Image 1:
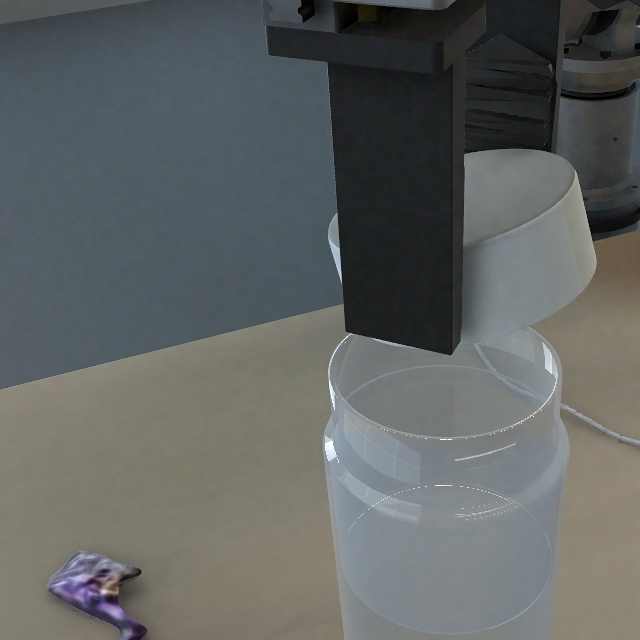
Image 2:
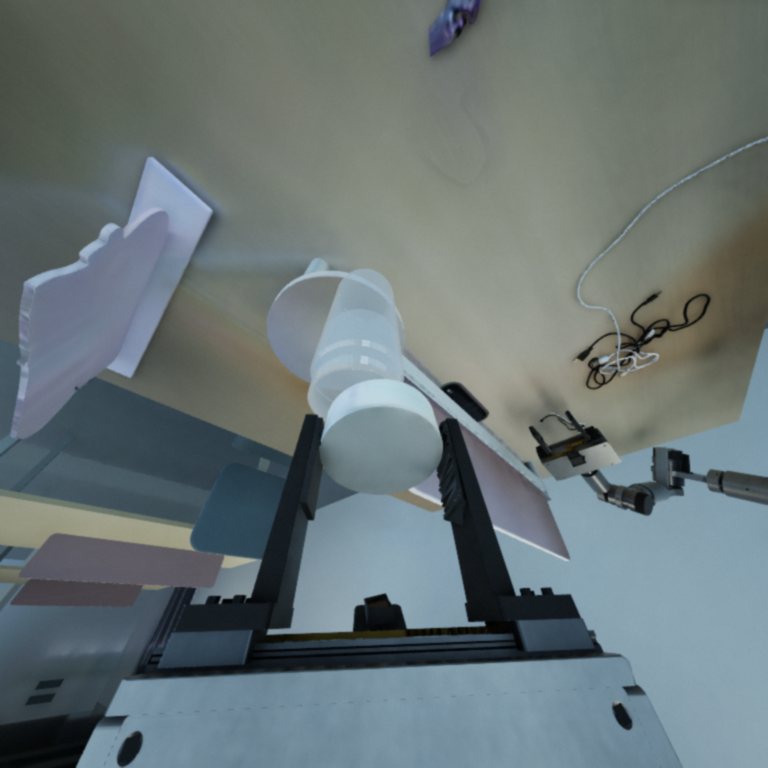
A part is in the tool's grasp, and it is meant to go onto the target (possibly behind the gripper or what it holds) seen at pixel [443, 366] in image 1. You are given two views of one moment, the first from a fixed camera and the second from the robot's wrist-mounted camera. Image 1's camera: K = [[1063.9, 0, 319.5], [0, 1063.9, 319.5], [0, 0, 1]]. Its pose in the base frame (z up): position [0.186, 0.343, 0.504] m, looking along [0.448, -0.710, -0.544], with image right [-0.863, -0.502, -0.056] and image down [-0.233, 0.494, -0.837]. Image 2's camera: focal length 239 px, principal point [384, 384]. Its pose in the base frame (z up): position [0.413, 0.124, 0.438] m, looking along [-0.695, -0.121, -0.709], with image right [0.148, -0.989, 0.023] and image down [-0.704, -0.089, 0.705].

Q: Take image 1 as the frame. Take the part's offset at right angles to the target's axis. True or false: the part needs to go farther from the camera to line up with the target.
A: False

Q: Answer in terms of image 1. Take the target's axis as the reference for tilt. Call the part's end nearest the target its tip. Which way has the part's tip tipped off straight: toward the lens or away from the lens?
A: Toward the lens, by 5°.

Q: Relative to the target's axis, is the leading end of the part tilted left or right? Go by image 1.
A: Right

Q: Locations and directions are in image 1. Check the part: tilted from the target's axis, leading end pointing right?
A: Yes
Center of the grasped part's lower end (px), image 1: [471, 284]
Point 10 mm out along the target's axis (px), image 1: [444, 336]
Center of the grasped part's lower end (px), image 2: [380, 425]
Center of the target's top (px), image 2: [355, 402]
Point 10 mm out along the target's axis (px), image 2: [354, 414]
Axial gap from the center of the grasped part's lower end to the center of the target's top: 17.2 mm
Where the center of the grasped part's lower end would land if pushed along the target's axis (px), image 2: [380, 405]
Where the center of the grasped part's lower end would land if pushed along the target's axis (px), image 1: [469, 335]

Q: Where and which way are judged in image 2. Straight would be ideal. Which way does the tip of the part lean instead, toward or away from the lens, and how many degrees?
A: Away from the lens, 15°
